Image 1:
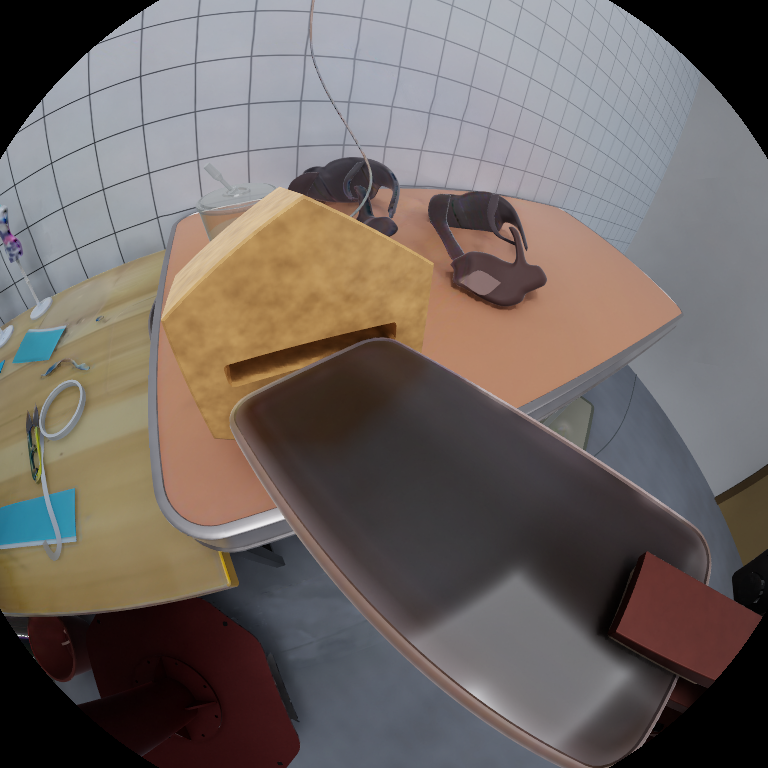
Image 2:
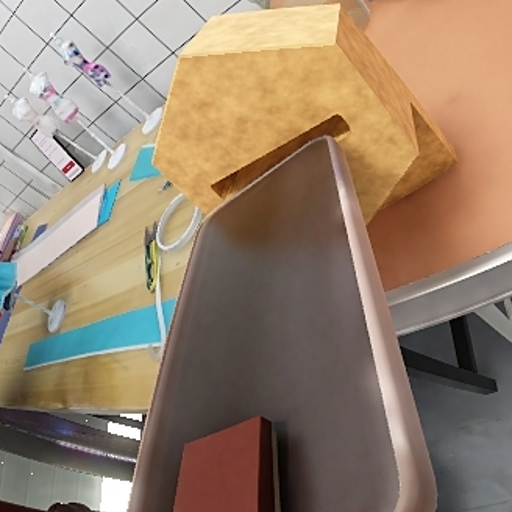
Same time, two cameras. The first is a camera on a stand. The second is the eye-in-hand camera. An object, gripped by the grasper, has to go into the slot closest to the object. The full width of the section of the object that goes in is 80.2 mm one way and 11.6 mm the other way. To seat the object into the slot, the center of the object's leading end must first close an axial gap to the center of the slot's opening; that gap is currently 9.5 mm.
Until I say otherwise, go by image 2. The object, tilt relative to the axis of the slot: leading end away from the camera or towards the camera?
Away
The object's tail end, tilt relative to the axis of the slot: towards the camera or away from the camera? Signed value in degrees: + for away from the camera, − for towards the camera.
-14
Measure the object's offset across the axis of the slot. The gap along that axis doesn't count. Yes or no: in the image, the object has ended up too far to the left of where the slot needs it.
Yes
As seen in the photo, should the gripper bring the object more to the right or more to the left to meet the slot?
It should bring it more to the right.
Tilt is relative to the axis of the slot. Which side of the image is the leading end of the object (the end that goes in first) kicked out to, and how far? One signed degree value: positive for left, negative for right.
5°
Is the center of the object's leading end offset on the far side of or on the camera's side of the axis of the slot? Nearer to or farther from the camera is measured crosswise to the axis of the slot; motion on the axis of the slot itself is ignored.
Far side
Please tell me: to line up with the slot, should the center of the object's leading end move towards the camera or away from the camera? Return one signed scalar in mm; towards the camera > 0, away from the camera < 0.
6.0
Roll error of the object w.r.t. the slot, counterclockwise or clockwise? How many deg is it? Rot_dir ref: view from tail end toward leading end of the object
1 degree counterclockwise
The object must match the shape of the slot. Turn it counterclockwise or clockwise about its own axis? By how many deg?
1 degree clockwise
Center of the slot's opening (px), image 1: [315, 352]
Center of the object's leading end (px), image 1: [310, 373]
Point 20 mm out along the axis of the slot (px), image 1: [330, 380]
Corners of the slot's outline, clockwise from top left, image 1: [222, 366], [396, 321], [395, 343], [230, 388]
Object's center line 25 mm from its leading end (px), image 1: [344, 403]
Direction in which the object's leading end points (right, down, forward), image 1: [-0.66, -0.46, 0.59]
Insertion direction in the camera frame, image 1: [-0.46, -0.61, 0.65]
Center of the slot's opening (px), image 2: [275, 161]
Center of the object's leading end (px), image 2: [267, 183]
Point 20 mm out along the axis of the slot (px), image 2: [268, 190]
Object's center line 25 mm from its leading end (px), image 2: [264, 212]
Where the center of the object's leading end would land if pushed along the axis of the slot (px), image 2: [270, 170]
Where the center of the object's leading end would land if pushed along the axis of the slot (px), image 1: [304, 360]
